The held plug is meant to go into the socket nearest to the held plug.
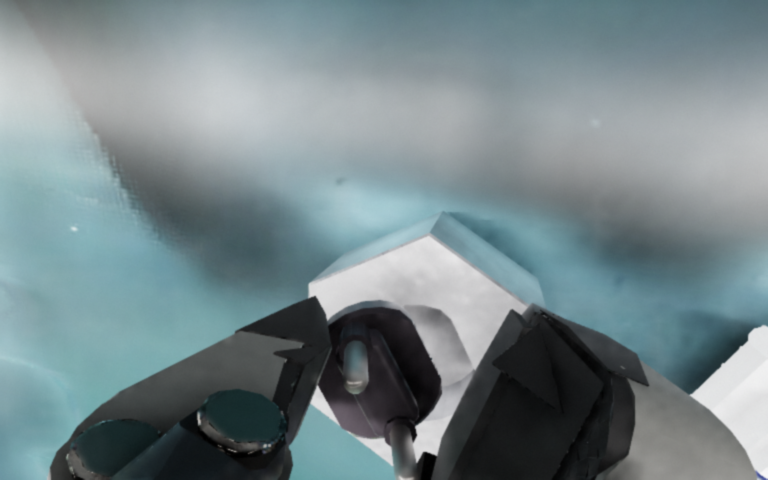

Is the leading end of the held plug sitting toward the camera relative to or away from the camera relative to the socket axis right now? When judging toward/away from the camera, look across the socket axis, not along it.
Toward
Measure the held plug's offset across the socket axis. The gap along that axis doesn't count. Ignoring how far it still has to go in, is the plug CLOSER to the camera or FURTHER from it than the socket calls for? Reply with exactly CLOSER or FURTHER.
CLOSER
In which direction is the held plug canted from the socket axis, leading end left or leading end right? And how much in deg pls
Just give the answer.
Left, 14 degrees
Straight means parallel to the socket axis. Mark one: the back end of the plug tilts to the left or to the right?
right
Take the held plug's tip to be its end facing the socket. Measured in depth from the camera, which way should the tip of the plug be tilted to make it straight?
Toward the camera
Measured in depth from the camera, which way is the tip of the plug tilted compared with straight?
Away from the camera
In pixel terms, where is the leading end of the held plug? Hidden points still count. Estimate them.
(375, 362)
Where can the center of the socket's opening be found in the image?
(416, 364)
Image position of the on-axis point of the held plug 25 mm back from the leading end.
(381, 425)
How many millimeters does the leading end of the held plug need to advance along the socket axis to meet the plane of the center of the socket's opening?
20.0 mm
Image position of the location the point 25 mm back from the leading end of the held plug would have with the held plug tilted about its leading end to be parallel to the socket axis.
(338, 434)
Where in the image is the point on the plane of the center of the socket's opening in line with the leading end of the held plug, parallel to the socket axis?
(394, 325)
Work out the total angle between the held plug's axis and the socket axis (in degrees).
17 degrees
